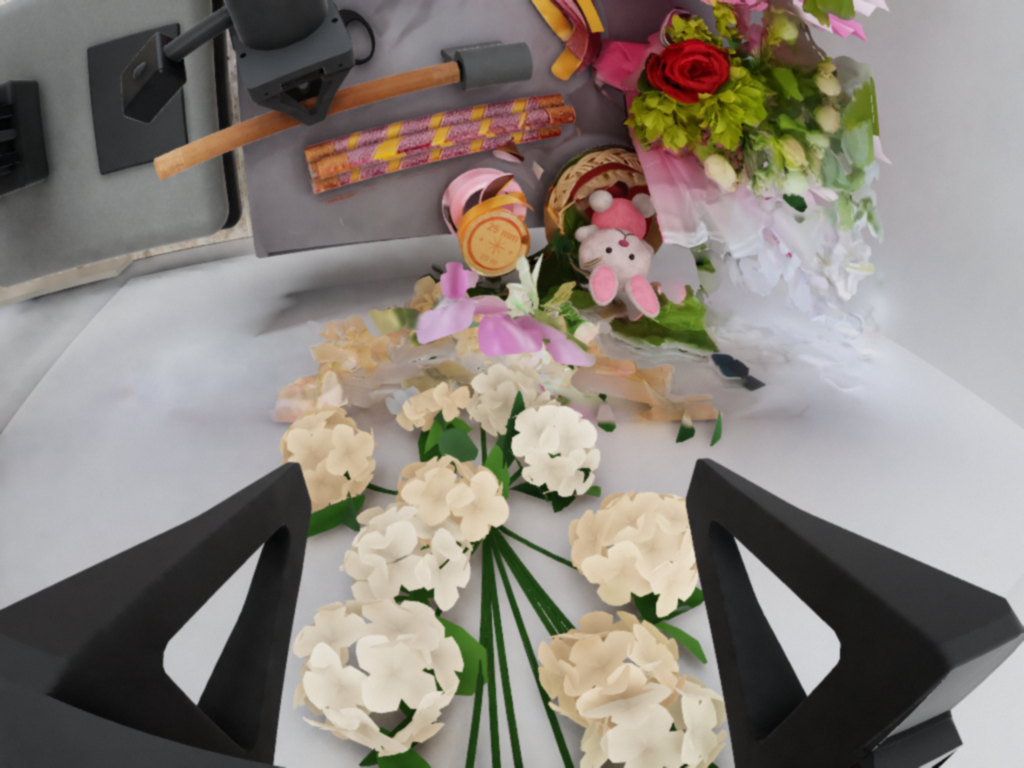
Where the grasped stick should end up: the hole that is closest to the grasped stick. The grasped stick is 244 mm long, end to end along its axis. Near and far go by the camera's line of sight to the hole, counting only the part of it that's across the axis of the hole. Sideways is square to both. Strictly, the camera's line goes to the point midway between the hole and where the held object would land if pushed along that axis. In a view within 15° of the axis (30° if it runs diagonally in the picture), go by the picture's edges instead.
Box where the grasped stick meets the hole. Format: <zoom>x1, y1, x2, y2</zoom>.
<zoom>390, 20, 500, 130</zoom>
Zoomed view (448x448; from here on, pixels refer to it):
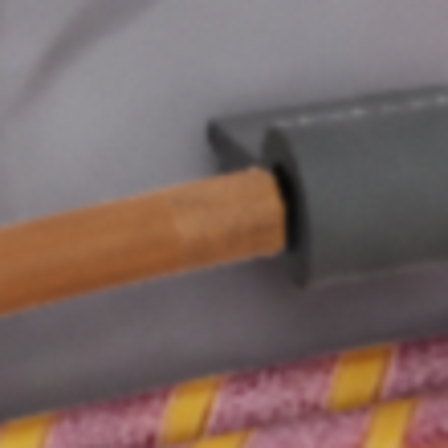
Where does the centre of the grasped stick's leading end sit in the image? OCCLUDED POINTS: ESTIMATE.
[270, 209]
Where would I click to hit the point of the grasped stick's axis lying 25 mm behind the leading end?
[152, 235]
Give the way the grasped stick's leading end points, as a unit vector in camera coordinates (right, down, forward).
[0.88, -0.39, 0.27]
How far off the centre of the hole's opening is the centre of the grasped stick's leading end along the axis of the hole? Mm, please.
4.2 mm
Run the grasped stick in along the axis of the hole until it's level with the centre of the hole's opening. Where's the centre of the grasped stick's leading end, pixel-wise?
[291, 205]
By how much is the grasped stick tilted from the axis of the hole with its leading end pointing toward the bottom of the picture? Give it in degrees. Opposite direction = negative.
-2
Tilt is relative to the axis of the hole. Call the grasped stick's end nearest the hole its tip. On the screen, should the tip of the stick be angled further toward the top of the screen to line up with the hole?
No
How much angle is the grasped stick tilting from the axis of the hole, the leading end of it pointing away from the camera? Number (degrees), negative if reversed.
7
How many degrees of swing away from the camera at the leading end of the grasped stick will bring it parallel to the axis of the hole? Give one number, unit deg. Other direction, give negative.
-7
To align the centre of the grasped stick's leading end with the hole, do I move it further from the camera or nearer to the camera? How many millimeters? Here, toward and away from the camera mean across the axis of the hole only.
Unclear from this view: probably between 2.0 mm nearer and 13.0 mm further. A closer look or another angle would help.
